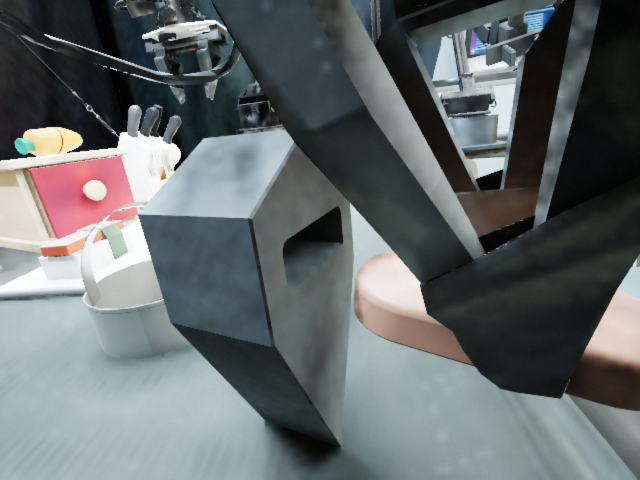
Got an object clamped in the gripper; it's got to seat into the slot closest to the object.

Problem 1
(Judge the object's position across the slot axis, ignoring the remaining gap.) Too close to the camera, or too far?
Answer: Too far.
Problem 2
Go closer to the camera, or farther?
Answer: Closer.
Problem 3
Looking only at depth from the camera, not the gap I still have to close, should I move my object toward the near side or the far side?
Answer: Toward the near side.
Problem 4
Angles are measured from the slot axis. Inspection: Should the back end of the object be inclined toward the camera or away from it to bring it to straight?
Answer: The back end should be inclined 3° toward the camera.
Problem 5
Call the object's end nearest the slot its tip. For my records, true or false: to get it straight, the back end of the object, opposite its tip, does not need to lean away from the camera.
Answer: True
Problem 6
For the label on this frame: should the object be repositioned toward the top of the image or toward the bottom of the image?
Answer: Top
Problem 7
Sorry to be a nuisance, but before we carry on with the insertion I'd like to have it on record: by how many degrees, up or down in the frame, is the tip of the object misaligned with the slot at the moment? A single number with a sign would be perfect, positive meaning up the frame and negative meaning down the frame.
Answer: +6°
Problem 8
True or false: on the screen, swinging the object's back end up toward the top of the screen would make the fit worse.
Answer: False
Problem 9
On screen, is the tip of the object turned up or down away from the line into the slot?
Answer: up
